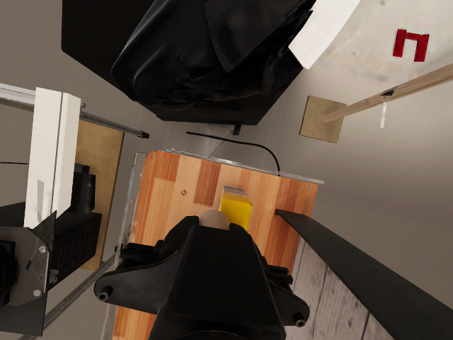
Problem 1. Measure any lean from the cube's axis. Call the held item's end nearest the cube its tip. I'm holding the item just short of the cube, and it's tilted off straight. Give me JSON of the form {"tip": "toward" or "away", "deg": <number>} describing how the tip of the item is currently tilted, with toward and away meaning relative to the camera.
{"tip": "toward", "deg": 9}

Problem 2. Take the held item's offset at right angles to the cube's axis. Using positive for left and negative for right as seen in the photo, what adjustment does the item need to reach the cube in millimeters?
-21.1 mm

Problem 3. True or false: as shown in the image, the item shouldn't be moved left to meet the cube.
True

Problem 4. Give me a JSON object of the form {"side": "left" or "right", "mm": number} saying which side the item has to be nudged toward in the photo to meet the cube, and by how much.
{"side": "right", "mm": 21.1}

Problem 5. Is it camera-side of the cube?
No.

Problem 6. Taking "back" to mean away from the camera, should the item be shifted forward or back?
forward

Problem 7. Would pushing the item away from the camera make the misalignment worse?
Yes
